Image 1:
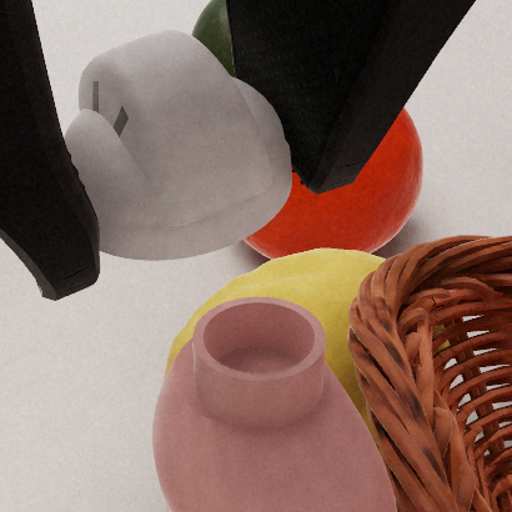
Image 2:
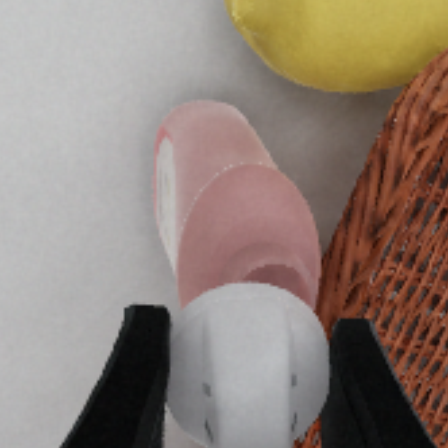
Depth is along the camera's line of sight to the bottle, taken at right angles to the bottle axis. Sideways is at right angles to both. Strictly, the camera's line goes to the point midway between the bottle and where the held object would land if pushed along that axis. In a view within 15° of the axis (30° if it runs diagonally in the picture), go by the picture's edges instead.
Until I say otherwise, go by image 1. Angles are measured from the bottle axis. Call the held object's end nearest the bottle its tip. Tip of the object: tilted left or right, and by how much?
Right by 5°

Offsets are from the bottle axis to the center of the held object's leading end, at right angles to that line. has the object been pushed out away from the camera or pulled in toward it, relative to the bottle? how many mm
pulled in toward the camera, 2.6 mm

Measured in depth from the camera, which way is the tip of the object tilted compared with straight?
Away from the camera

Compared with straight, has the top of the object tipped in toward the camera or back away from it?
It has tipped 4 degrees in toward the camera.

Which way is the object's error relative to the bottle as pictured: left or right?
Left

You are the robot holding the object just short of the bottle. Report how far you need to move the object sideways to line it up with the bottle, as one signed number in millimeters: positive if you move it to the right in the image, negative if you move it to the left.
+10.1 mm

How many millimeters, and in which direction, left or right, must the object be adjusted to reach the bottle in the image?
10.1 mm, right
